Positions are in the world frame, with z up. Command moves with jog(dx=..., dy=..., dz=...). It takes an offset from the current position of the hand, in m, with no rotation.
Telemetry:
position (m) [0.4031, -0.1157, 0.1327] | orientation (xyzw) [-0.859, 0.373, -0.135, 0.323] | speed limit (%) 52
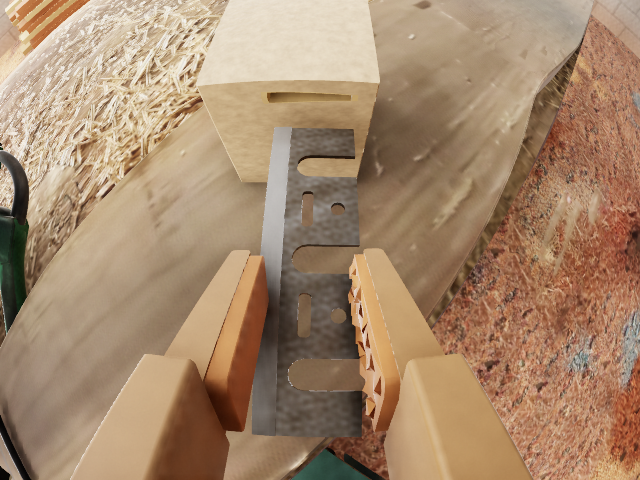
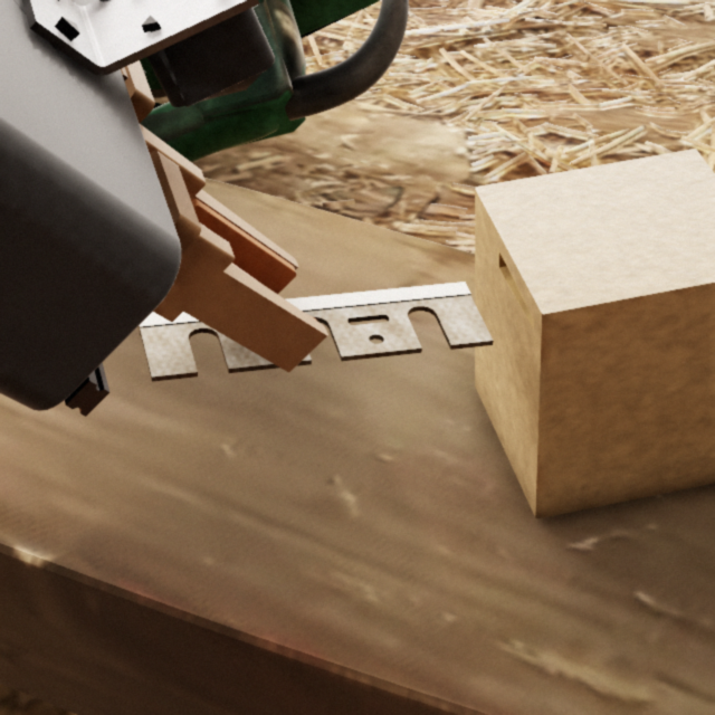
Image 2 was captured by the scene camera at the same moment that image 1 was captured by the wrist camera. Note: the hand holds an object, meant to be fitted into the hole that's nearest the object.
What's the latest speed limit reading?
52%
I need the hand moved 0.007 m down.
jog(dx=0.0000, dy=0.0000, dz=-0.0070)
